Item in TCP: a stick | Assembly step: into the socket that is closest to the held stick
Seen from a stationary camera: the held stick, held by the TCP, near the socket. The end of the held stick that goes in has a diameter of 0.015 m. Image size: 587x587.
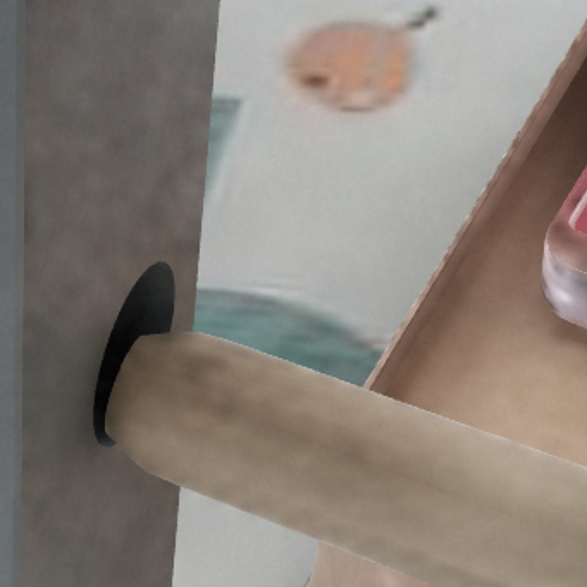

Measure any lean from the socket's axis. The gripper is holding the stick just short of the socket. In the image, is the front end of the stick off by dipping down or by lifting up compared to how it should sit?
up
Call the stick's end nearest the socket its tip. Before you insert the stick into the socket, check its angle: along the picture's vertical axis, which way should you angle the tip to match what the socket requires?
Down
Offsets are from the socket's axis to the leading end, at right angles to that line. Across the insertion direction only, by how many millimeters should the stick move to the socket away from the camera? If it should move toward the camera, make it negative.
+3.6 mm
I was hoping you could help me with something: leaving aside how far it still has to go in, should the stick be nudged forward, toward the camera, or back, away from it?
back
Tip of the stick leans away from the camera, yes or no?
No
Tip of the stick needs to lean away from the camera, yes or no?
Yes
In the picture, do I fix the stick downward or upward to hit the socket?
Fix it upward in the picture.
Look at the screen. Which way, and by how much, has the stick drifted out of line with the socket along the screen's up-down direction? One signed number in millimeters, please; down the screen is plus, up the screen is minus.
+3.0 mm
